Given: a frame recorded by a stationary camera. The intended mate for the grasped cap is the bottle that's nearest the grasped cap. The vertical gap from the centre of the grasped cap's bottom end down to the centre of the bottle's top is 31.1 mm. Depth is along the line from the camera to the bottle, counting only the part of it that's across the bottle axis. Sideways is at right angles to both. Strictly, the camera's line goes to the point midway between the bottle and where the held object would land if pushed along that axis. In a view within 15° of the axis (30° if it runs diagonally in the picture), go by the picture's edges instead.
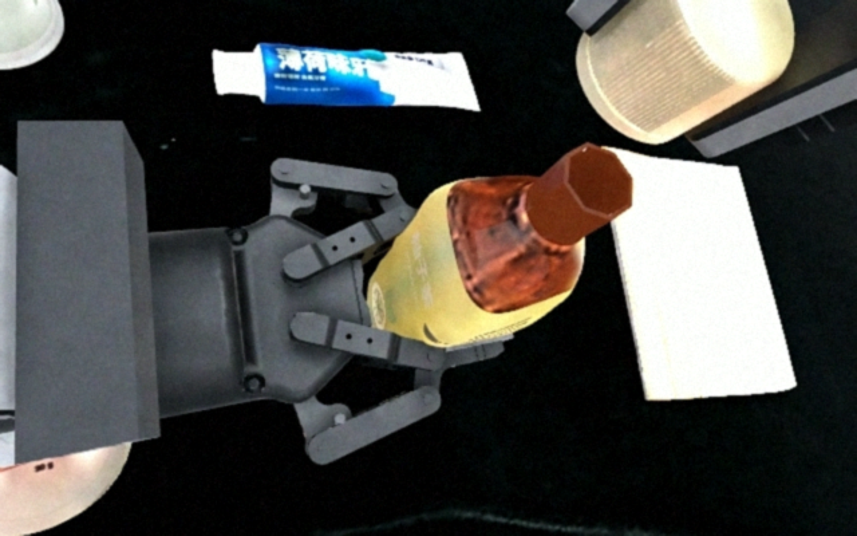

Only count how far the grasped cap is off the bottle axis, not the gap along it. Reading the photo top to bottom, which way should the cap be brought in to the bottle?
Toward the bottom

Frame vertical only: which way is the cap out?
Toward the top

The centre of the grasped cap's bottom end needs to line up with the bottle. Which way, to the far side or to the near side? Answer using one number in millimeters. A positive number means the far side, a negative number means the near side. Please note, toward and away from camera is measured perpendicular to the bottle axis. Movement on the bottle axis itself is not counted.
6.1

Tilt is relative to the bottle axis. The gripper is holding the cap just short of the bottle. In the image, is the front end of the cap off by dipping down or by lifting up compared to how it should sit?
up

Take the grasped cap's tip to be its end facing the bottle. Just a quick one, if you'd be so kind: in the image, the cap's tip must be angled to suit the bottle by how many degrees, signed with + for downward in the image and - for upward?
+8°
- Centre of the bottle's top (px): [599, 180]
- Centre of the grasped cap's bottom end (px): [631, 80]
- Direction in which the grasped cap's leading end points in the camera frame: [-0.35, 0.15, 0.92]
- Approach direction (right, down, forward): [-0.31, 0.29, 0.90]
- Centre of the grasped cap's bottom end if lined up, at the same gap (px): [686, 118]
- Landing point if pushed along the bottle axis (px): [554, 151]
